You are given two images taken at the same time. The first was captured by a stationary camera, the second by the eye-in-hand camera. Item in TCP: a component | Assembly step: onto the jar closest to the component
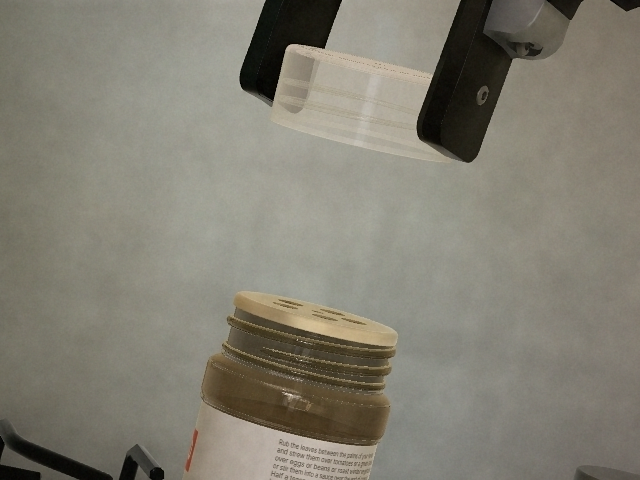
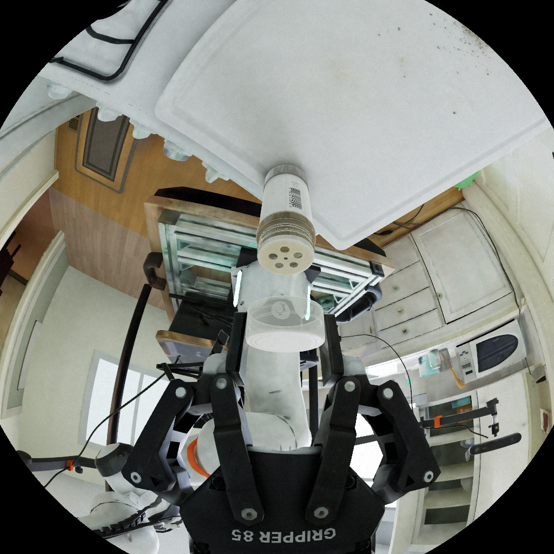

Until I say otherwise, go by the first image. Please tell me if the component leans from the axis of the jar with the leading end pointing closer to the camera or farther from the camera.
farther
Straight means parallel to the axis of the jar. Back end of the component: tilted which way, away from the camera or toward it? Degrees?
Toward the camera, 2.2°
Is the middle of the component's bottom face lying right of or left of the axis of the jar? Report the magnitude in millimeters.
left, 0.2 mm
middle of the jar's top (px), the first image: (317, 311)
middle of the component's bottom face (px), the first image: (360, 140)
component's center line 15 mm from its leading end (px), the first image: (375, 77)
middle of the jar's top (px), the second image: (285, 258)
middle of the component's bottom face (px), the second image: (285, 313)
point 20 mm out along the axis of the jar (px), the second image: (285, 283)
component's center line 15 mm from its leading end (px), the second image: (285, 338)
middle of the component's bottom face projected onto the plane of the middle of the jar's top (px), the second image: (285, 258)
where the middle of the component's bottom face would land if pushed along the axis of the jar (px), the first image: (316, 311)
